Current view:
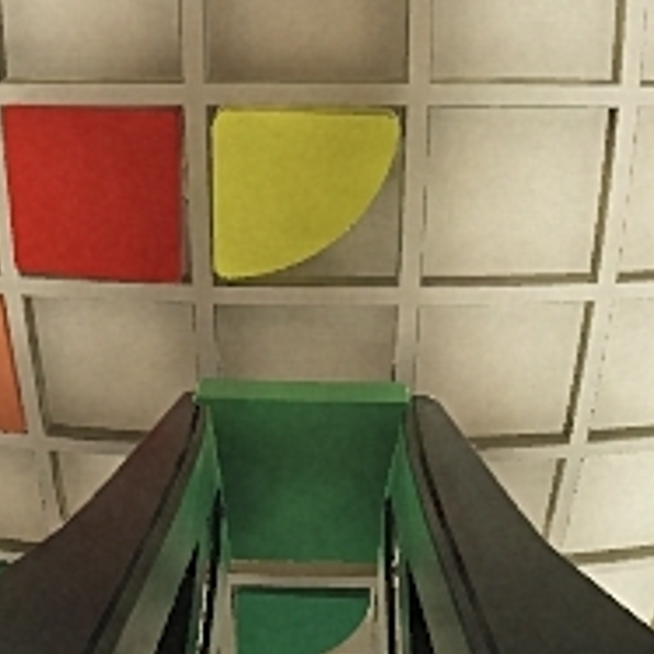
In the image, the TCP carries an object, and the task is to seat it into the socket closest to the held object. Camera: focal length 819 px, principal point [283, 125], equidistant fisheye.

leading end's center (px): [300, 464]
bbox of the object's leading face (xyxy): [197, 375, 408, 540]
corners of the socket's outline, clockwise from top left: [214, 304], [397, 306], [388, 450], [222, 448]
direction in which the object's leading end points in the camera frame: [0.04, -0.20, 0.98]
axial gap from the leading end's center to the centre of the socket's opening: 23.0 mm
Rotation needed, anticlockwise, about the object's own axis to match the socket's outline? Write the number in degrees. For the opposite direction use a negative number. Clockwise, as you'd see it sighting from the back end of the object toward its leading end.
1
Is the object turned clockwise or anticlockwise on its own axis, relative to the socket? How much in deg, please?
1° clockwise
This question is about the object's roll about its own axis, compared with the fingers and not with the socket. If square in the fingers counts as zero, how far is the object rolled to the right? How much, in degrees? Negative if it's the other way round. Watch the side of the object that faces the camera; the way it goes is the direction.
1
